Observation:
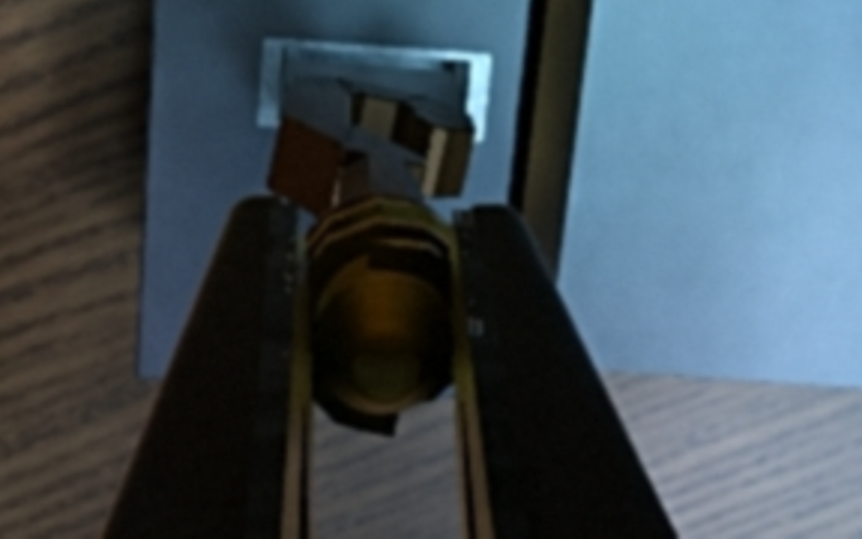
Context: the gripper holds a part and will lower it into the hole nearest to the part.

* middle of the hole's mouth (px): [374, 90]
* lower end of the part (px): [373, 118]
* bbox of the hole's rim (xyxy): [276, 46, 472, 133]
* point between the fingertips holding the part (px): [379, 254]
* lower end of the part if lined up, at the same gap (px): [374, 94]
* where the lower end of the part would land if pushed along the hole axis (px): [373, 114]

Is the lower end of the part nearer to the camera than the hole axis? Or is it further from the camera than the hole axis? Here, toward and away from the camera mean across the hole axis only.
further

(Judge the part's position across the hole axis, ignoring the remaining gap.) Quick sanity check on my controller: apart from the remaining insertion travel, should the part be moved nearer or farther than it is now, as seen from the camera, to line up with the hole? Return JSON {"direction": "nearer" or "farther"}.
{"direction": "nearer"}

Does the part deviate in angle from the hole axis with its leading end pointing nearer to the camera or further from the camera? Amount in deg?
further, 8°

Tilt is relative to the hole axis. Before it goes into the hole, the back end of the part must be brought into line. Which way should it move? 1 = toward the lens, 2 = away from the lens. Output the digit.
2

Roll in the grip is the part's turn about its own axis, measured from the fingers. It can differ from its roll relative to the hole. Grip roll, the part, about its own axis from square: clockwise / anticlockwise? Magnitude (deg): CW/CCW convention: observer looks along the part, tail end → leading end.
clockwise, 15°

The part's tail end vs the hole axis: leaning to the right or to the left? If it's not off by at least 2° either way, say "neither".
neither

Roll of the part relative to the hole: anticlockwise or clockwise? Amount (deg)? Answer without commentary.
clockwise, 8°

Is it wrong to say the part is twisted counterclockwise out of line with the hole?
Yes
